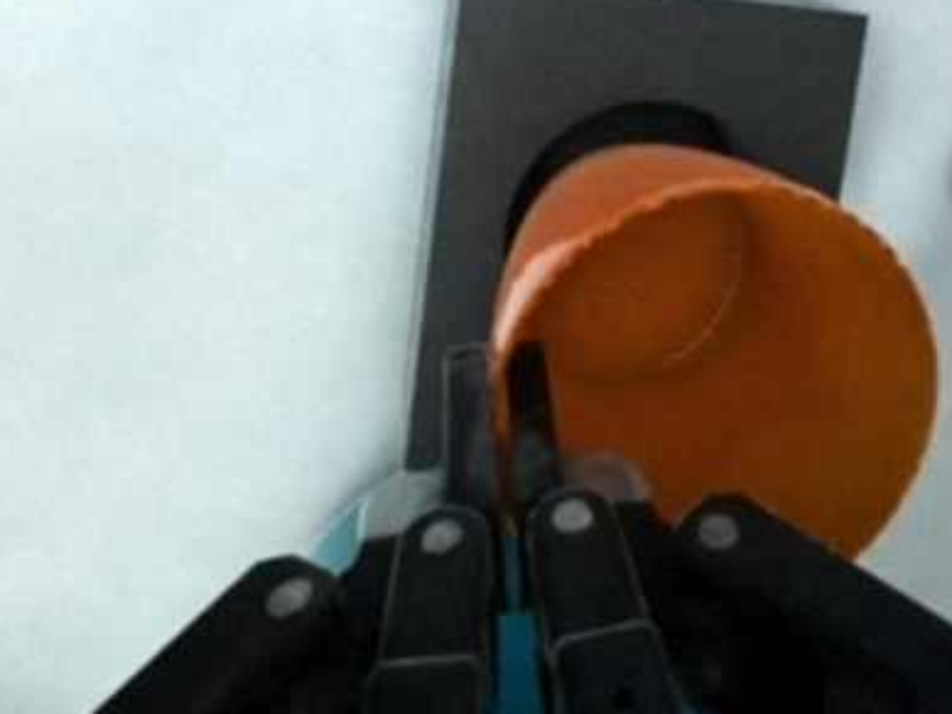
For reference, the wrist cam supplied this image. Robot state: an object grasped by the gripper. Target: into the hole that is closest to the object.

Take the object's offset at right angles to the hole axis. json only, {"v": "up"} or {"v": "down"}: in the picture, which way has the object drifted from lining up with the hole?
{"v": "down"}

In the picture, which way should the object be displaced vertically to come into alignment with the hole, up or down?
Up

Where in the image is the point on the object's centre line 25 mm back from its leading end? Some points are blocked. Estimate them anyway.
(651, 290)

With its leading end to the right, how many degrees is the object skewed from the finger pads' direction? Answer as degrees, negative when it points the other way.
-3

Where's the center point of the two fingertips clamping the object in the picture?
(496, 388)

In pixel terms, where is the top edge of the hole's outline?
(645, 100)

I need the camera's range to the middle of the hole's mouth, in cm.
26.0 cm

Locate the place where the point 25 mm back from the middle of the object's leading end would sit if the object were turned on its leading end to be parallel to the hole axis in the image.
(652, 290)

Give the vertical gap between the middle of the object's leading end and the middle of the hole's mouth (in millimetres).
1 mm

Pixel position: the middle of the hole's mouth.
(646, 239)

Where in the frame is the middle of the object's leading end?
(627, 250)

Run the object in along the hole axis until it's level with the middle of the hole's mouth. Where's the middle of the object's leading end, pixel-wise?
(626, 248)

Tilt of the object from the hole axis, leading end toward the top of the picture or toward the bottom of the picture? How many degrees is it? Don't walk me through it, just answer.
0 deg

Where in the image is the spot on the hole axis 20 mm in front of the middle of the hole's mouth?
(666, 269)

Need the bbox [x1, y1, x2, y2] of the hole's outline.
[503, 101, 779, 374]
